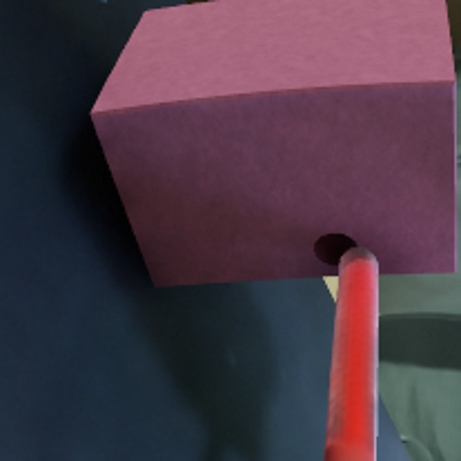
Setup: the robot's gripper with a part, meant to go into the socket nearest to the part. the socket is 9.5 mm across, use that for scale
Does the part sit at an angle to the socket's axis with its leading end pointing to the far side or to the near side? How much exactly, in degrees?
1 degree to the near side
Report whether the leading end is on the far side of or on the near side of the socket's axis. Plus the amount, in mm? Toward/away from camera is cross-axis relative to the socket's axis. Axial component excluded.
0.3 mm to the far side
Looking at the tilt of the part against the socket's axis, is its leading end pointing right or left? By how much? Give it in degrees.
0 degrees
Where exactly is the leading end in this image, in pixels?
(358,257)
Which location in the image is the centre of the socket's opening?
(335,249)
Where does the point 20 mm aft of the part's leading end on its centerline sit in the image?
(355,328)
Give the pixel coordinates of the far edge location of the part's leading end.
(357,269)
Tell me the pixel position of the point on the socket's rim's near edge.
(336,232)
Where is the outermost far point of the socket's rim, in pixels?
(335,265)
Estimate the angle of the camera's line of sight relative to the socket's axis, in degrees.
42
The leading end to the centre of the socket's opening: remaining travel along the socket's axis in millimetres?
1.5 mm
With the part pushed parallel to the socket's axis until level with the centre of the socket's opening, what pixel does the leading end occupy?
(359,252)
